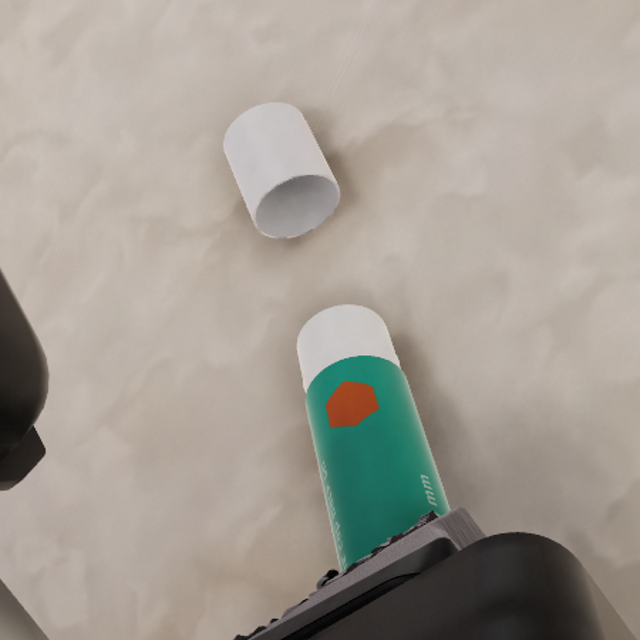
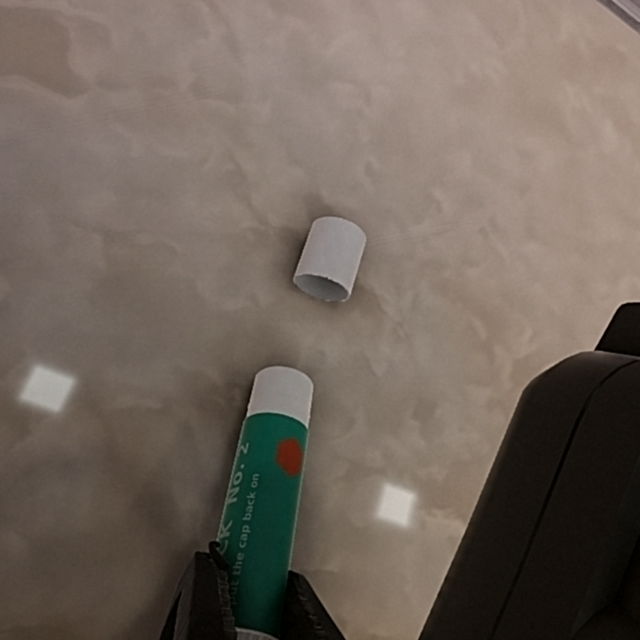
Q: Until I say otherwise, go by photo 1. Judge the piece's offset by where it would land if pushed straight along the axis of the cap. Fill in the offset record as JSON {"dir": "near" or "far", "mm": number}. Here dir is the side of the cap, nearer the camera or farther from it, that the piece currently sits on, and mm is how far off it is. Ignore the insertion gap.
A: {"dir": "near", "mm": 0.7}

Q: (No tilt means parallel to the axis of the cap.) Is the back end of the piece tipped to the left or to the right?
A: left

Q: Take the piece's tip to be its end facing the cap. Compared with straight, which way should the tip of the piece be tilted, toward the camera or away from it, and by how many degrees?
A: Toward the camera, 20°

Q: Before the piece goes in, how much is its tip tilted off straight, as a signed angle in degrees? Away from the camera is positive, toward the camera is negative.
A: +20°

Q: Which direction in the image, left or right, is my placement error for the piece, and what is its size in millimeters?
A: Left, 2.8 mm
